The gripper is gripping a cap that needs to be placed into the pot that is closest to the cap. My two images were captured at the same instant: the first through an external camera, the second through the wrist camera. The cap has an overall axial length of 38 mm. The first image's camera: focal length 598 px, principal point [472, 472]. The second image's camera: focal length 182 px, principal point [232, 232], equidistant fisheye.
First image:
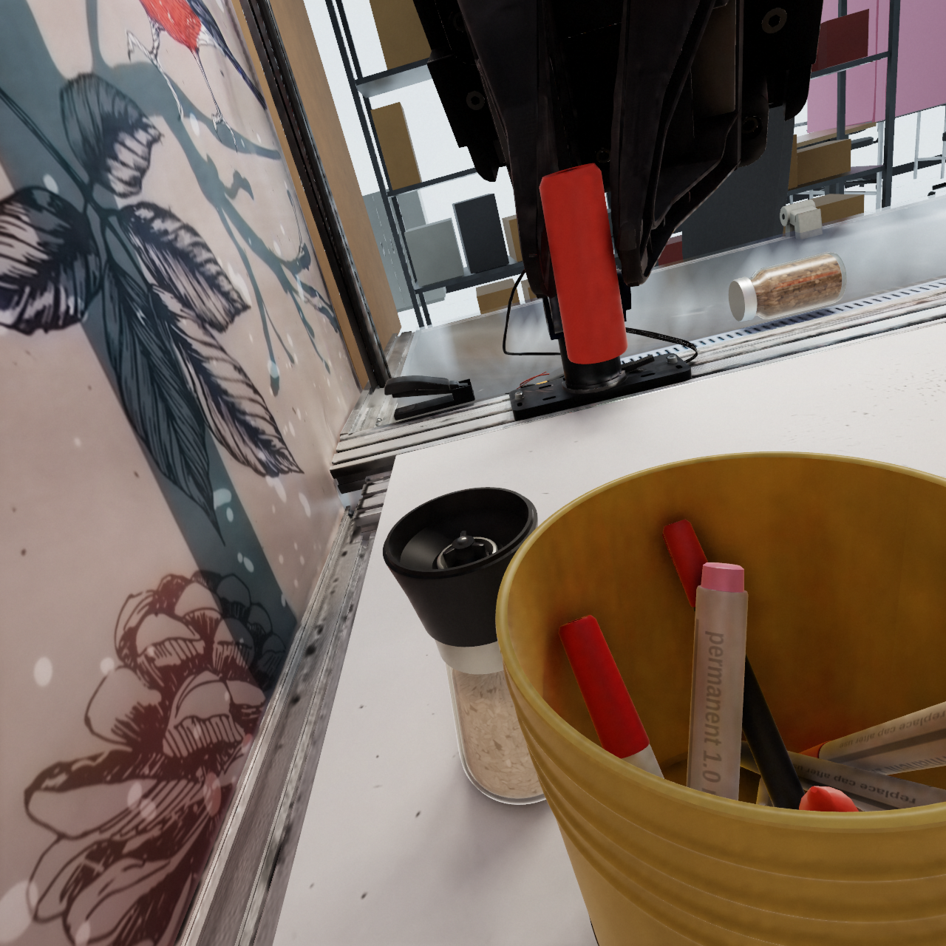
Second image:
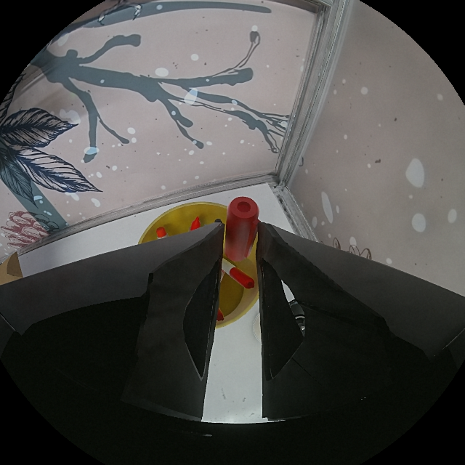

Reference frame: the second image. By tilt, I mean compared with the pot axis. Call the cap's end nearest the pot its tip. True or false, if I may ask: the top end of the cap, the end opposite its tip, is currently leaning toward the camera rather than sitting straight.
False

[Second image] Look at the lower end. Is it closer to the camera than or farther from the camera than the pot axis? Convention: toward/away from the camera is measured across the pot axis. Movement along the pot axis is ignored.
closer

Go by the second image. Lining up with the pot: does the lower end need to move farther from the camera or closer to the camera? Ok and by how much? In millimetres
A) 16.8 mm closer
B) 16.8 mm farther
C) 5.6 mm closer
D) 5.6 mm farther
B

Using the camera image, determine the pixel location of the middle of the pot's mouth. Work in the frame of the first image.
[750, 570]

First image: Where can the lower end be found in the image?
[597, 352]

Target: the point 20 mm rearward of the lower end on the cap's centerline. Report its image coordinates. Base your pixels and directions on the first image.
[583, 263]

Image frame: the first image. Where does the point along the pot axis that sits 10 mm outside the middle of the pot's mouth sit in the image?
[748, 534]

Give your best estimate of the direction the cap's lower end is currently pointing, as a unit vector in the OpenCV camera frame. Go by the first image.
[0.25, 0.85, 0.46]

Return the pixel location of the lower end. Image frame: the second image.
[236, 250]

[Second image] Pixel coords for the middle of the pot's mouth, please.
[198, 258]

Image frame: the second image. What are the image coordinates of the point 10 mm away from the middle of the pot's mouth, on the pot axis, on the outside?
[196, 254]

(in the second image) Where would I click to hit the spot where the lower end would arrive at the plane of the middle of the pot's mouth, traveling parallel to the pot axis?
[231, 274]

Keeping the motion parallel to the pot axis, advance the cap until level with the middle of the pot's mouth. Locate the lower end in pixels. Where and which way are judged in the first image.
[628, 542]
